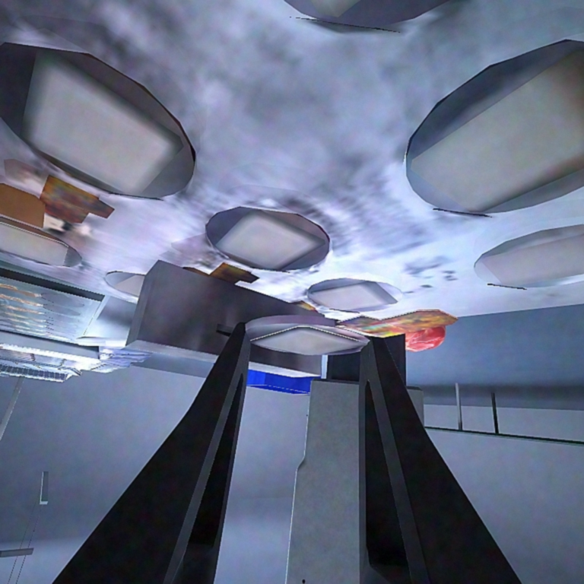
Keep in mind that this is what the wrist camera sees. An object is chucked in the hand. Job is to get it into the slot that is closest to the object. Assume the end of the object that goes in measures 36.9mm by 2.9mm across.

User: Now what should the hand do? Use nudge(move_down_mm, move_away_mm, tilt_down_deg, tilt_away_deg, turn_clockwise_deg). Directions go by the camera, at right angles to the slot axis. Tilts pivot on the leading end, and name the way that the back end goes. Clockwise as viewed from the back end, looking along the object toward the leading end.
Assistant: nudge(-5.0, 6.8, 0, 2, 0)
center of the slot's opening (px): (256, 338)
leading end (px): (273, 346)
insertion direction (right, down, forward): [-0.58, 0.23, 0.78]
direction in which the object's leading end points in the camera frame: [-0.56, 0.24, 0.80]
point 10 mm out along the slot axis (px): (267, 335)
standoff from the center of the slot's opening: 23.2 mm
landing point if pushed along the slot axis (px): (244, 352)
